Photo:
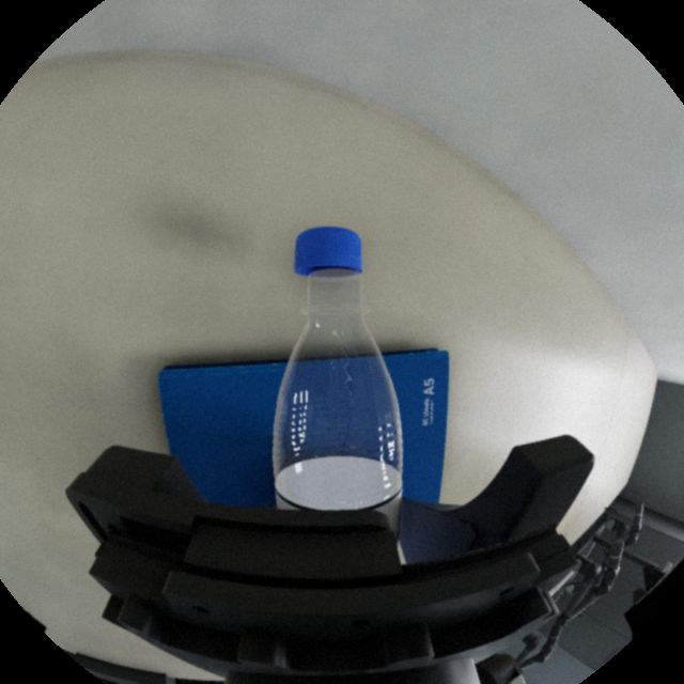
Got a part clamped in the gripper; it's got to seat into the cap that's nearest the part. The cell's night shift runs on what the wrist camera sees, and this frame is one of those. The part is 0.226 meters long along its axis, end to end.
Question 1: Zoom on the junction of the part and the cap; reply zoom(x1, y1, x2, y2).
zoom(240, 200, 490, 450)
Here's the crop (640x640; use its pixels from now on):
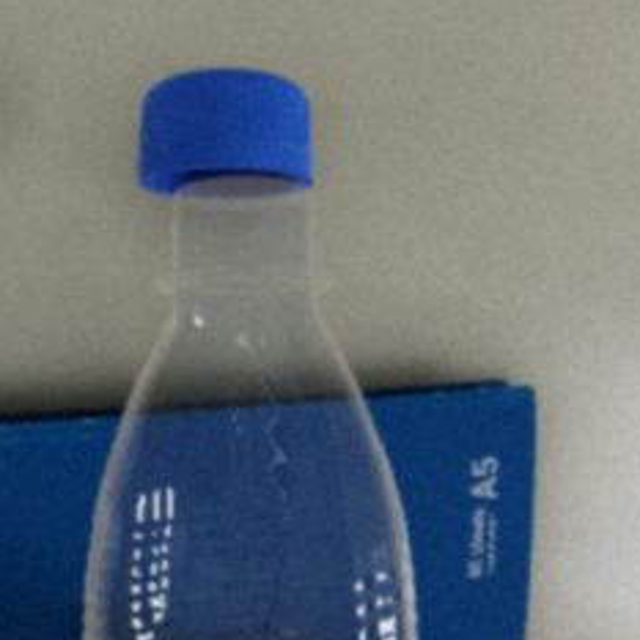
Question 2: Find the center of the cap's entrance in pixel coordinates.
(225, 183)
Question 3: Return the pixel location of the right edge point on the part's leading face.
(311, 194)
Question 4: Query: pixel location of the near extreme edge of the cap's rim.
(224, 168)
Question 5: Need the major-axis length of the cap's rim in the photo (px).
145
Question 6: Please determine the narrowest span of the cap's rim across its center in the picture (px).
28
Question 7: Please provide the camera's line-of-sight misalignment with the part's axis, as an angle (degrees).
75
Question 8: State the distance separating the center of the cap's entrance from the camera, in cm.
13.4 cm
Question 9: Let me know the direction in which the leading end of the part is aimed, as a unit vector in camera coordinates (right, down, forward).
[-0.02, -1.00, 0.03]
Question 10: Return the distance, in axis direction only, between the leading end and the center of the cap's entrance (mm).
1.5
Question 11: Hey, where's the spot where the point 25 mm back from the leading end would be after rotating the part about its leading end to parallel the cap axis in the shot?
(243, 329)
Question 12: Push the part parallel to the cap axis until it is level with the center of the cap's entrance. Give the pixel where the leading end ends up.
(243, 186)
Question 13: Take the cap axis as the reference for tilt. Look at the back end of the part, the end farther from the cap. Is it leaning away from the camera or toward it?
Toward it
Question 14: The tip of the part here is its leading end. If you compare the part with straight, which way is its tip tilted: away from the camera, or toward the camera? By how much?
Away from the camera, 4 degrees
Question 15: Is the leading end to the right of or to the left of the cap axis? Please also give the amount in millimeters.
3.1 mm right
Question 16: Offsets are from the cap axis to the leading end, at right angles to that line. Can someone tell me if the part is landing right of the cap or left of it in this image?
It's landing right of it.
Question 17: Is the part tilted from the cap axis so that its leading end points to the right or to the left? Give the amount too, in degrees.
1° left
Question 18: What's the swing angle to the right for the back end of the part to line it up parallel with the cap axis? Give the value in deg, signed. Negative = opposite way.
-1
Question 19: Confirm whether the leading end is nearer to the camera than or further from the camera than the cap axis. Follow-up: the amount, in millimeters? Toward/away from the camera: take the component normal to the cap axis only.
Can't tell exactly from this view: probably between 2.0 mm nearer and 9.0 mm further. I'd look again from closer, or from another side.
